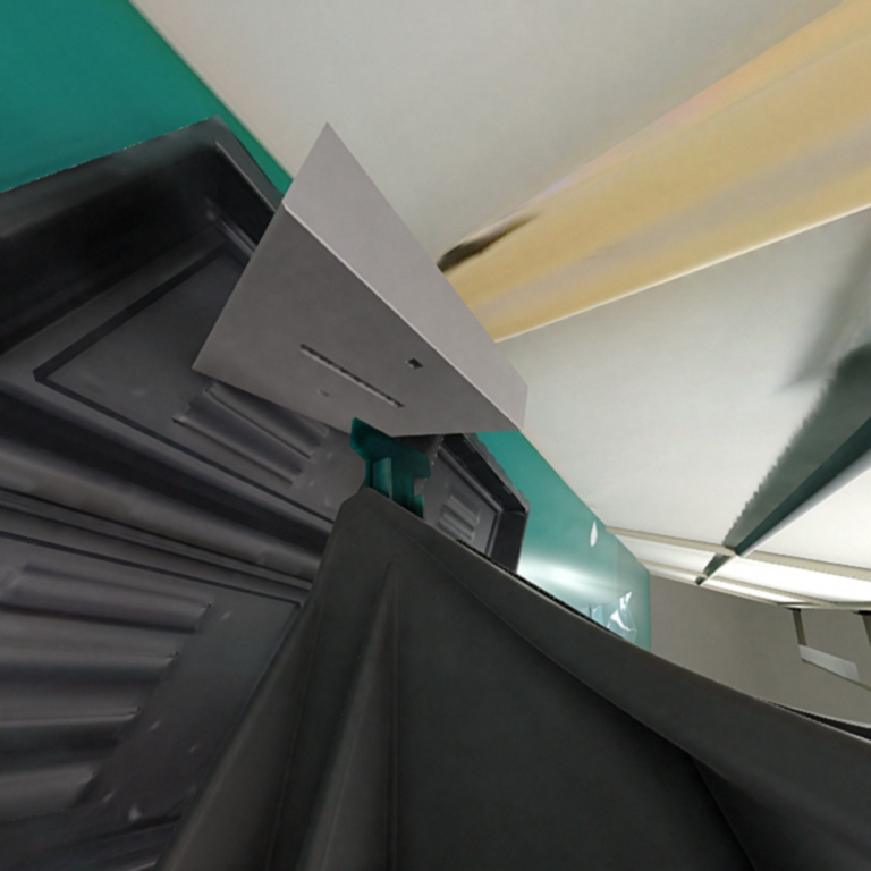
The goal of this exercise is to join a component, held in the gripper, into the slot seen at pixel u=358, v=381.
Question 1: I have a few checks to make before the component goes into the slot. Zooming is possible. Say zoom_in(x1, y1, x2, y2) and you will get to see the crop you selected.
zoom_in(230, 290, 510, 570)
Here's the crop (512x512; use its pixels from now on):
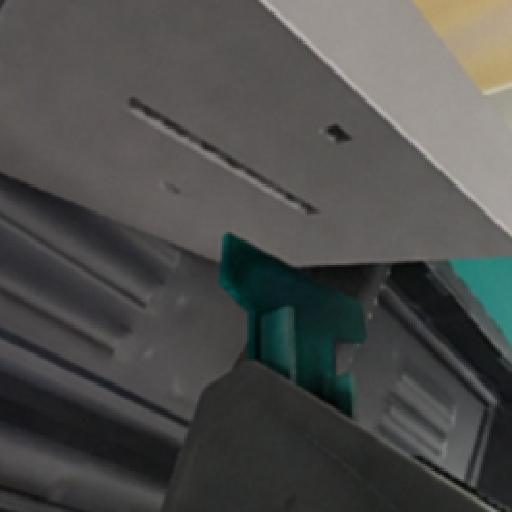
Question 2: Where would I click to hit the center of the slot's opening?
(234, 166)
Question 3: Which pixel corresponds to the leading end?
(302, 272)
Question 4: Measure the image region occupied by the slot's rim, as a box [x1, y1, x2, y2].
[119, 97, 321, 214]
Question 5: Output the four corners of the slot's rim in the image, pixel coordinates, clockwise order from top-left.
(119, 106), (132, 97), (321, 212), (304, 214)
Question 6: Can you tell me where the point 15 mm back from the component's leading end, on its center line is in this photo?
(303, 328)
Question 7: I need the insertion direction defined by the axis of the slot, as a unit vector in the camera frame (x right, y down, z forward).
[0.21, -0.94, 0.28]
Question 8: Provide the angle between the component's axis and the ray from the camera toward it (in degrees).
60.5
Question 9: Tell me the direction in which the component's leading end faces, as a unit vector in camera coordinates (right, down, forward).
[-0.10, -0.86, 0.49]
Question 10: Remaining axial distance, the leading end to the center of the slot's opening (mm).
20.3 mm
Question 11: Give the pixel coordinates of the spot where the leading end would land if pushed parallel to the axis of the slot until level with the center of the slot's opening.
(321, 199)
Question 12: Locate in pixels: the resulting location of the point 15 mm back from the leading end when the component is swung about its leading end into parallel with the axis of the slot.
(286, 331)
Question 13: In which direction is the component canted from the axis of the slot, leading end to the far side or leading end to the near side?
far side
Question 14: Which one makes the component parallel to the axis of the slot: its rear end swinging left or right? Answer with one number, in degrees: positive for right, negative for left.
-12.7
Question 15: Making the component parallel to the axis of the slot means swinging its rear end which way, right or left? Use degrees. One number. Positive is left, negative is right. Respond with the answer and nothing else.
+12.7
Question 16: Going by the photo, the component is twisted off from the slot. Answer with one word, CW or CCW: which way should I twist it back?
CCW
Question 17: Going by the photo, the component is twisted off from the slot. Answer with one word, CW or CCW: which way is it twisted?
CW
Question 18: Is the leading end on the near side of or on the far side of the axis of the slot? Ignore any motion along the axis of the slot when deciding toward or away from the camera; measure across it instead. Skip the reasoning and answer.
far side
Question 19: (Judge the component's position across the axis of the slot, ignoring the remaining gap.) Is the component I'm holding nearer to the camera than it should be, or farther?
It's farther than it should be.
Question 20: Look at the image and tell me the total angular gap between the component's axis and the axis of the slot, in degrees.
22.2
